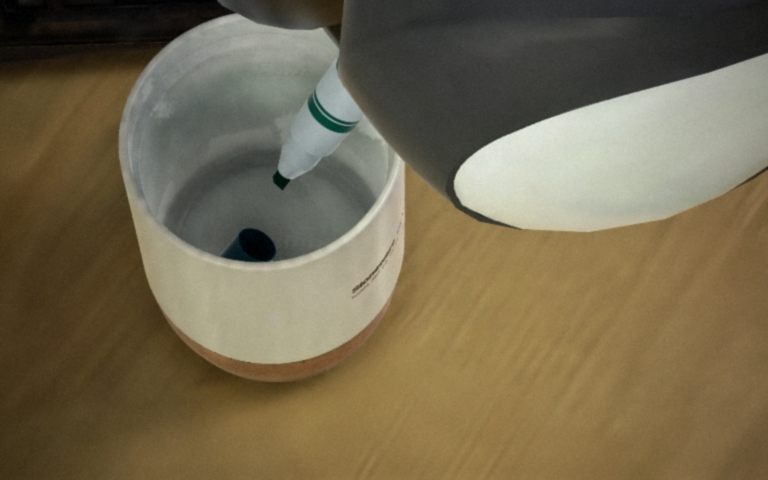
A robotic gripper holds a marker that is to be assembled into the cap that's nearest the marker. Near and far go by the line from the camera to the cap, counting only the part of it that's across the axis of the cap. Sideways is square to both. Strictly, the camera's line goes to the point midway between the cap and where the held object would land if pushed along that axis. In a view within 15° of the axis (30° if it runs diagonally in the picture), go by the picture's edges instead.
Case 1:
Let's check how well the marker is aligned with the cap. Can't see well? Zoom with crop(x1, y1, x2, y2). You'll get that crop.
crop(170, 90, 380, 300)
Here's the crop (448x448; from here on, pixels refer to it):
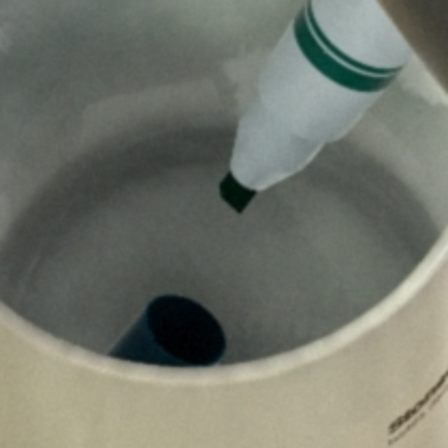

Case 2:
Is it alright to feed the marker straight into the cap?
Not yet. Shift the marker 0.005 m to the right and 0.004 m toward the viewer. Then guide it straight in.
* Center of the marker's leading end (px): [230, 206]
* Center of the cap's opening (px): [185, 330]
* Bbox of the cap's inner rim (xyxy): [146, 296, 223, 364]
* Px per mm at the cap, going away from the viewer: 4.4
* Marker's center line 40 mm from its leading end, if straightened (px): [353, 38]
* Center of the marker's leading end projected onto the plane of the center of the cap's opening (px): [167, 293]
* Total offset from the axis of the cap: 0.007 m
